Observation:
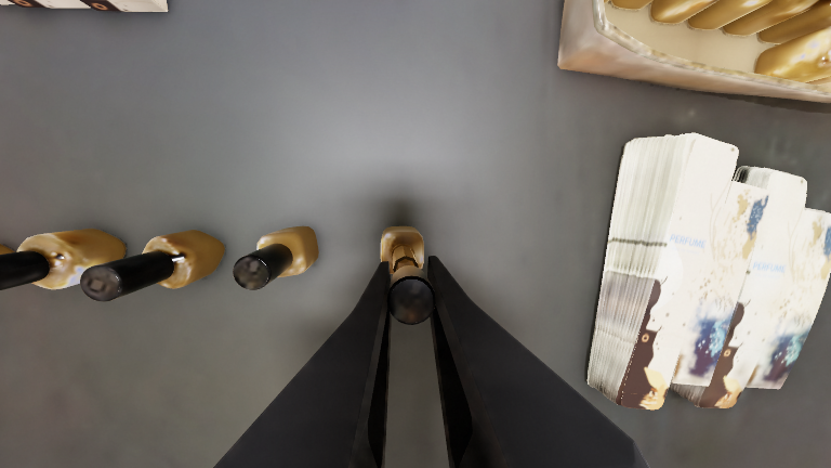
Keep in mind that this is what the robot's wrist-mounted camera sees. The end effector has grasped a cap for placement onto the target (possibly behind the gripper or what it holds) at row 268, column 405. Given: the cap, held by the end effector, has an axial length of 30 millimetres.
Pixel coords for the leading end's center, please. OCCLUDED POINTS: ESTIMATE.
(409, 283)
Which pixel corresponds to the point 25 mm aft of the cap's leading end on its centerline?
(411, 297)
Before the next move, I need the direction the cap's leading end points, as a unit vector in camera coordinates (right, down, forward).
[-0.05, -0.01, 1.00]
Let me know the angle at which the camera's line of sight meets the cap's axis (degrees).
11°
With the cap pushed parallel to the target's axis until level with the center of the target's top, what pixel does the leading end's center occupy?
(407, 275)
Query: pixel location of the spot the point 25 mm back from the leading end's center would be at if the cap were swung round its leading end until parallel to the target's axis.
(414, 308)
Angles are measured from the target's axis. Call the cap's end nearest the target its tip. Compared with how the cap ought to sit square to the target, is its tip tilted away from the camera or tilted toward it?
Away from the camera
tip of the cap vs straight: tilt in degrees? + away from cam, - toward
+9°
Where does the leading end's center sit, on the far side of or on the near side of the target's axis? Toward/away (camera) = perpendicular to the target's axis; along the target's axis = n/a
Far side
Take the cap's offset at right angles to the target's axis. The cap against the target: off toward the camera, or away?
away
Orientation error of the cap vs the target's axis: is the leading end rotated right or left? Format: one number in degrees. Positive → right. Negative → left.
1
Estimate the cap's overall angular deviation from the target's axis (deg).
9°
